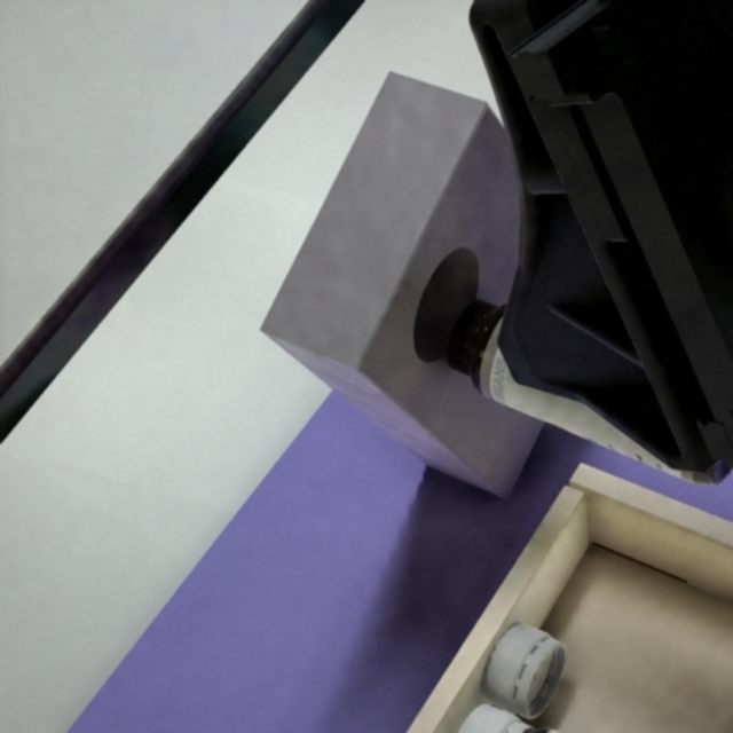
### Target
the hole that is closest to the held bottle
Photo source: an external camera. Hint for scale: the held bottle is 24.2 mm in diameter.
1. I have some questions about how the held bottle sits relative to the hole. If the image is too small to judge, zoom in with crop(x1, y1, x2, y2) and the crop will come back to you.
crop(310, 210, 610, 510)
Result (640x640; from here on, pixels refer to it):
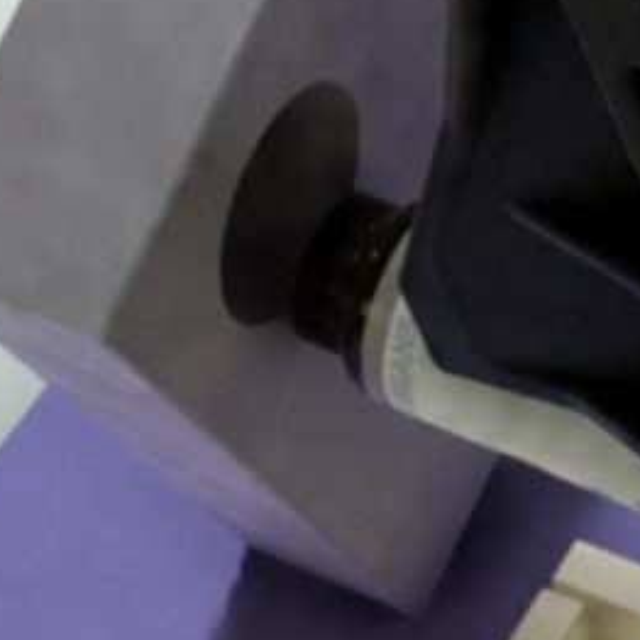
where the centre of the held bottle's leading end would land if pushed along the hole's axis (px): (313, 258)
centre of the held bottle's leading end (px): (335, 267)
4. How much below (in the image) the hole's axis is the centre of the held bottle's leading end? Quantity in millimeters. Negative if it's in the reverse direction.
5
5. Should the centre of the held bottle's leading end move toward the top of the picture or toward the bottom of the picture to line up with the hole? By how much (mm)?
up, 5 mm
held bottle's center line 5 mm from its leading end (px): (373, 282)
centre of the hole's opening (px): (291, 204)
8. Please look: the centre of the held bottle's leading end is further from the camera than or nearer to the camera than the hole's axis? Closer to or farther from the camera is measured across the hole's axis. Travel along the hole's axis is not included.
further
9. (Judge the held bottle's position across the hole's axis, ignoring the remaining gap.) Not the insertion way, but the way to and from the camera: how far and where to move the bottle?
11 mm closer to the camera
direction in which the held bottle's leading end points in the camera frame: [-0.82, -0.35, 0.45]
